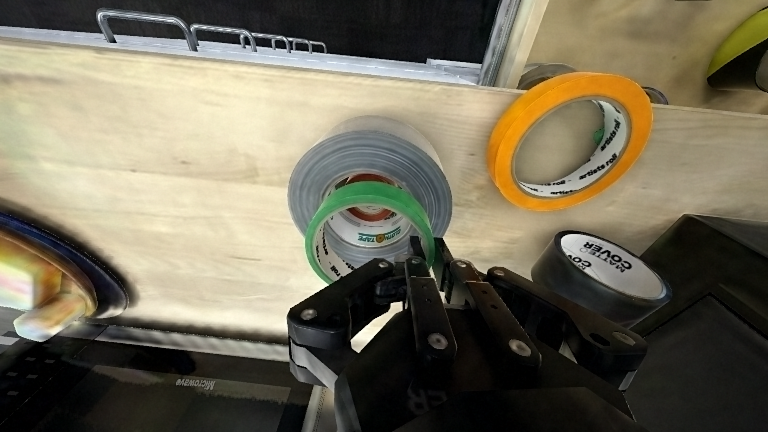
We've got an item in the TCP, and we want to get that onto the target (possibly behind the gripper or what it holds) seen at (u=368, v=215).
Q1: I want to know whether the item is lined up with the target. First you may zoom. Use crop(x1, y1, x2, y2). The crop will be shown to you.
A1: crop(200, 40, 540, 380)
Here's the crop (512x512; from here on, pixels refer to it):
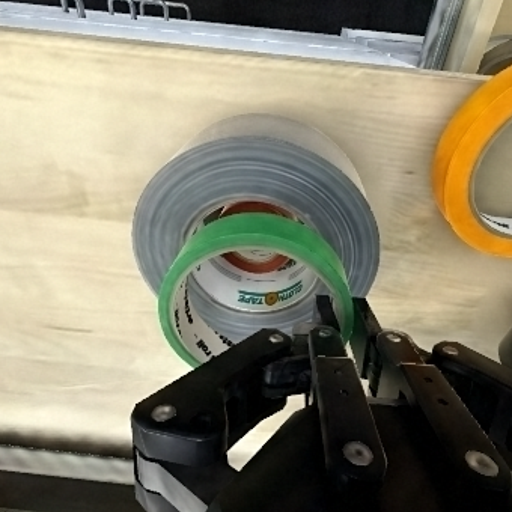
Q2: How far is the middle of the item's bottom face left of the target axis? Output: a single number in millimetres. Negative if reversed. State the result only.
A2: -5.9
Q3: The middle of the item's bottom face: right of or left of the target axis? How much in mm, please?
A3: 5.9 mm right
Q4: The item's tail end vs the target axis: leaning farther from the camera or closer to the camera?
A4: Closer
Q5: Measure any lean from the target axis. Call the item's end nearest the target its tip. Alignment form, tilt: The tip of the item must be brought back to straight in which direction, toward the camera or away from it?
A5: The tip must be brought back 6° toward the camera.
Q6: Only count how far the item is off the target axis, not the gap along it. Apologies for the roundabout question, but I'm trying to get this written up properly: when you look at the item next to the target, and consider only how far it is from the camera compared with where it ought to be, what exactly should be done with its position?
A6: Move it closer to the camera
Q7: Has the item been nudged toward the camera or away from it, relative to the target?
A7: Away from it
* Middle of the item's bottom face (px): (259, 292)
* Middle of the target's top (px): (254, 263)
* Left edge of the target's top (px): (130, 239)
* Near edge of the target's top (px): (277, 139)
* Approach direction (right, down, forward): [0.07, -0.58, 0.81]
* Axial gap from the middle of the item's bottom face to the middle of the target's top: 19.4 mm
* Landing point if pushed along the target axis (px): (263, 270)
